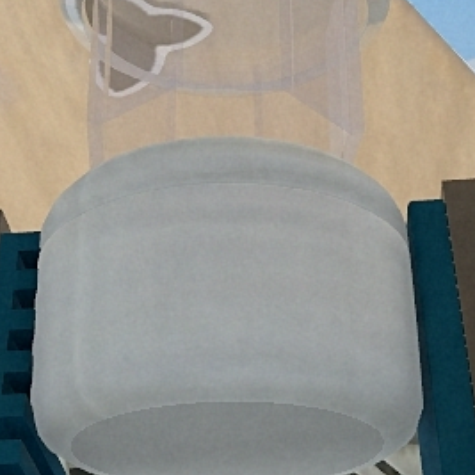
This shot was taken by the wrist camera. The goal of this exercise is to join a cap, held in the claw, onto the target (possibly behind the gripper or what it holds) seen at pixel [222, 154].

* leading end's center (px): [222, 217]
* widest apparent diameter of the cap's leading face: 348 px
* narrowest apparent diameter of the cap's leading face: 159 px
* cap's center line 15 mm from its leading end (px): [225, 372]
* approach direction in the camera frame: [0.01, -0.91, 0.42]
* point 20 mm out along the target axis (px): [222, 351]

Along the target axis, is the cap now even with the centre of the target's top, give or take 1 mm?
no
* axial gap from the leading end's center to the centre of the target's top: 7.8 mm
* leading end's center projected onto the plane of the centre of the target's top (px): [222, 144]
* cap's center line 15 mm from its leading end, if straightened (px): [222, 373]

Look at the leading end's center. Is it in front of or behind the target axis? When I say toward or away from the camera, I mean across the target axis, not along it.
in front

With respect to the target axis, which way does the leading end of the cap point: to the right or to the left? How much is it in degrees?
1° left
